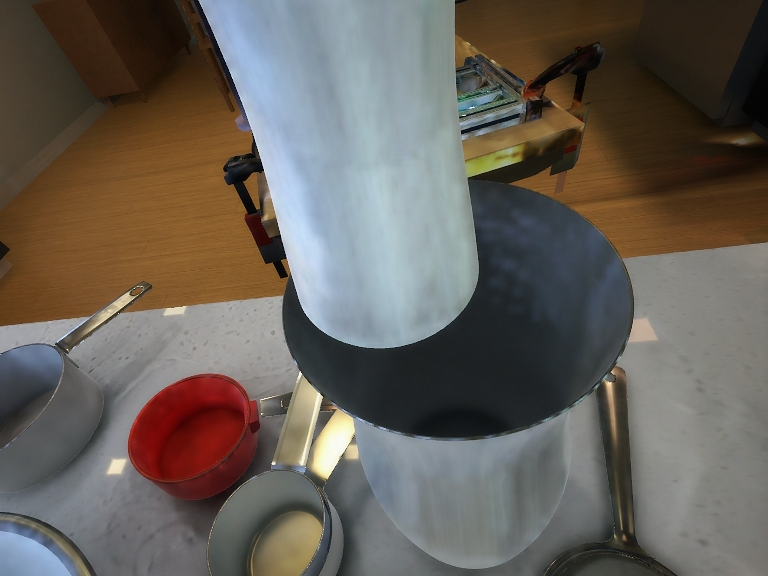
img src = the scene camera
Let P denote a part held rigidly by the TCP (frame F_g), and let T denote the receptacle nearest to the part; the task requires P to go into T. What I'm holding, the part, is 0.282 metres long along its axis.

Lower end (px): (386, 272)
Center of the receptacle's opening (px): (442, 276)
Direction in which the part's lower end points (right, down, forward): [0.13, 0.59, 0.79]
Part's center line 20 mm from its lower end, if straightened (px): (370, 203)
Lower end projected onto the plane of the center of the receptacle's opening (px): (389, 283)
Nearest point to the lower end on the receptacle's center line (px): (441, 265)
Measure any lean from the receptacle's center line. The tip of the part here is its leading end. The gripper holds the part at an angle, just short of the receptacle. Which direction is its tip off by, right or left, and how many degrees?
Left, 2 degrees
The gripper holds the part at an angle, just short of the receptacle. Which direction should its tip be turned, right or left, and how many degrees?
Right, 2 degrees
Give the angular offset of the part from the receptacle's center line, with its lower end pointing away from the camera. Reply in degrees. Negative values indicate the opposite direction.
6
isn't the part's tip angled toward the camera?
no
